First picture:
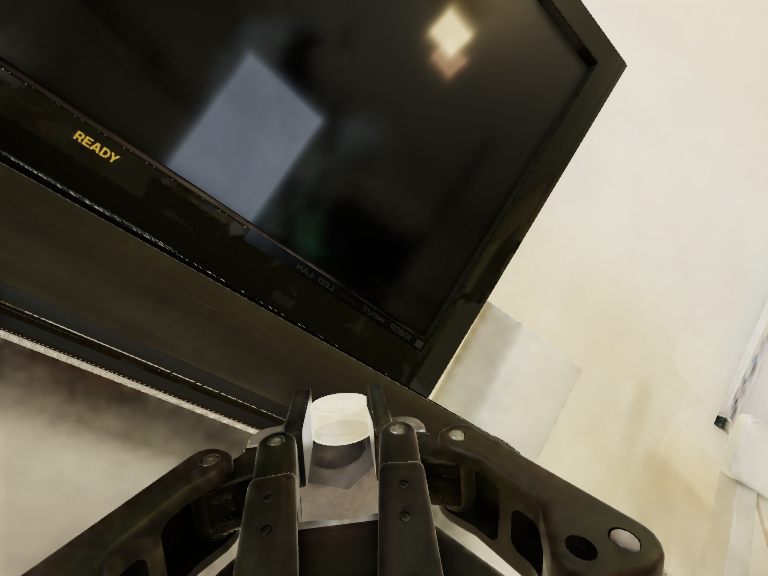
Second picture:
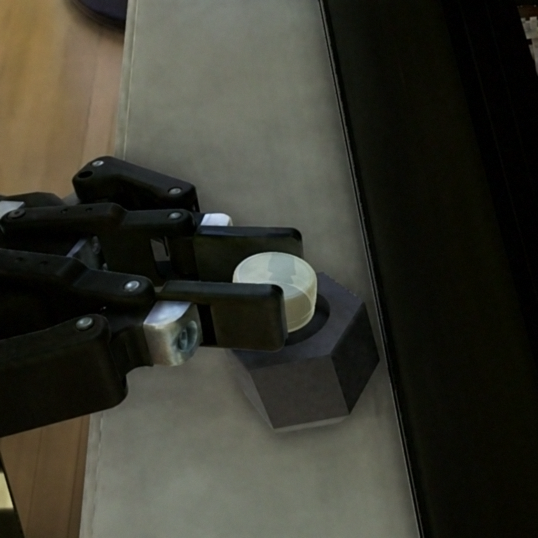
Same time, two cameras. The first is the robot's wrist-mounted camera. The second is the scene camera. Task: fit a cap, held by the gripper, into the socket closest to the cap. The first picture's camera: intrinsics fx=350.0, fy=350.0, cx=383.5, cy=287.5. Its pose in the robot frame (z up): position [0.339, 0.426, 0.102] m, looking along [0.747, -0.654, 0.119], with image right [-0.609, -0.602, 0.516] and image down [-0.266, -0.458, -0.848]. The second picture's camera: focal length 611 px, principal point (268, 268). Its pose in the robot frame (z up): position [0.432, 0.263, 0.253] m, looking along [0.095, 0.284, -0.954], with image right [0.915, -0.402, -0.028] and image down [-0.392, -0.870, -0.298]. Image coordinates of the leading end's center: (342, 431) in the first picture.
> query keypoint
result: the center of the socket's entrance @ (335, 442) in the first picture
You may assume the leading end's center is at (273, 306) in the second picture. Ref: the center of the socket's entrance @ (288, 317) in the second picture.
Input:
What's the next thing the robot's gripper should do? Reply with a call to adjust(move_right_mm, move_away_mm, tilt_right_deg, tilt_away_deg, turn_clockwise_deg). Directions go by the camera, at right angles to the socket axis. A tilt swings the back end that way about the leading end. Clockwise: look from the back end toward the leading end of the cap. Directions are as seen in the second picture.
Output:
adjust(3.5, 2.1, -18, 7, 0)
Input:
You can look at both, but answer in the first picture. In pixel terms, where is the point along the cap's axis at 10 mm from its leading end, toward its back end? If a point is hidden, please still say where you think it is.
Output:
(340, 408)
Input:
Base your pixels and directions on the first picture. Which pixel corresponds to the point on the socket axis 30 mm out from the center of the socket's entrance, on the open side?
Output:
(331, 386)
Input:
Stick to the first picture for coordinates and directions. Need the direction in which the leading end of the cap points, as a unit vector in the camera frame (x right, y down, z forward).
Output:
[0.06, 1.00, 0.02]
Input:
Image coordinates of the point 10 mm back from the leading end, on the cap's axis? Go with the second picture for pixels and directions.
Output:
(274, 282)
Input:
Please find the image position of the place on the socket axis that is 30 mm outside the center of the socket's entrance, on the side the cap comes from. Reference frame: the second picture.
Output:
(263, 244)
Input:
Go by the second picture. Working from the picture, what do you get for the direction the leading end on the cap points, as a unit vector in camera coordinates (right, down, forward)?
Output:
[-0.04, 0.80, 0.60]
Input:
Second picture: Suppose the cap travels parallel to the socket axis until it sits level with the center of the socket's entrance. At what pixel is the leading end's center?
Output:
(280, 324)
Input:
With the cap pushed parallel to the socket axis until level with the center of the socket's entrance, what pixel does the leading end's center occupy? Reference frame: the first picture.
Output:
(342, 445)
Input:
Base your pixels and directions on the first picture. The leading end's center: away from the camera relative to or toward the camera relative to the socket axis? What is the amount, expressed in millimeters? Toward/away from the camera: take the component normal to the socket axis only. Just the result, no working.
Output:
Toward, 2.5 mm
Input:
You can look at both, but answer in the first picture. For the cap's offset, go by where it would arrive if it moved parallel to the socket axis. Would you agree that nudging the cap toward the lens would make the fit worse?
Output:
Yes
